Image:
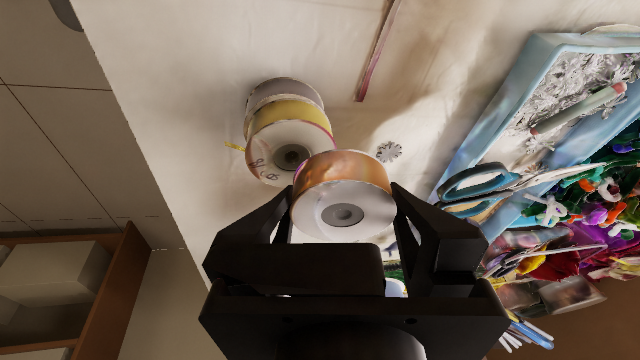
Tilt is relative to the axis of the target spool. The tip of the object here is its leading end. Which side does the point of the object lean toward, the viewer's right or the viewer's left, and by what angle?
The viewer's right, 9°

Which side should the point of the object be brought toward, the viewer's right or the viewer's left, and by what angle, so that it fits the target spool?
The viewer's left, 9°

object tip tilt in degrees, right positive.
9

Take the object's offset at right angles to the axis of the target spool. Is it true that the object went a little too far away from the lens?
Yes

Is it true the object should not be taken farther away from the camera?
Yes

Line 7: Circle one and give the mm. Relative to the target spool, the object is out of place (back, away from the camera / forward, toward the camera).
Back, away from the camera, 11 mm

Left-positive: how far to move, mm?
31 mm

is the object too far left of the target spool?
no
